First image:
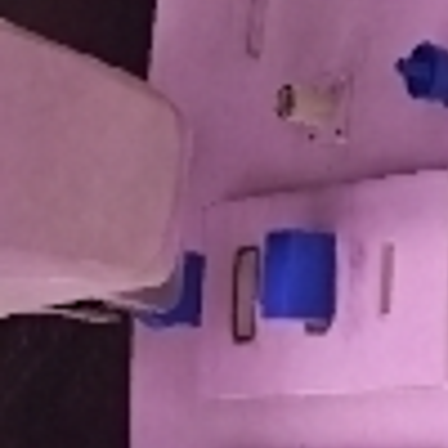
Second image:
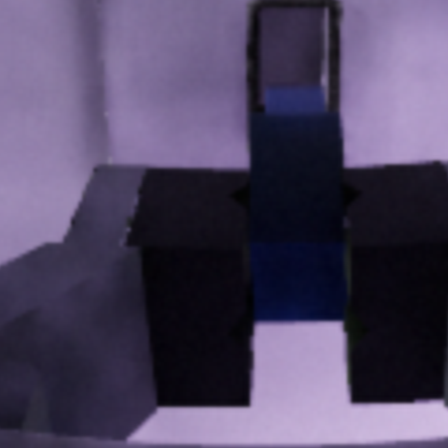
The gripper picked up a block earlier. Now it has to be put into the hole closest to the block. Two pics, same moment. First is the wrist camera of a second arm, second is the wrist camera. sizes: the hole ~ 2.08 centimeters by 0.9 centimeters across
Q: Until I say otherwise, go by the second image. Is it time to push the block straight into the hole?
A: Not yet. Tilt the block's tail end 4° further from the camera, pivoting on its leading end. Roll it 3° clockwise, as seen from its tail end. Then guide it straight in.
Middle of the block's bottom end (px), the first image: (197, 291)
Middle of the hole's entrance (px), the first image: (244, 294)
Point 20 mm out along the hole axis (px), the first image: (187, 288)
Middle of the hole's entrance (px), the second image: (293, 79)
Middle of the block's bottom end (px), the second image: (297, 150)
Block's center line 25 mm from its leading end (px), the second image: (302, 280)
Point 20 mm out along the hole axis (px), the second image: (300, 164)
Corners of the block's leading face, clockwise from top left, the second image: (265, 82), (323, 80), (327, 212), (272, 214)
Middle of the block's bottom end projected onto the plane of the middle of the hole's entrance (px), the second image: (292, 82)
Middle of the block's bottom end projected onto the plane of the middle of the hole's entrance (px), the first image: (244, 296)
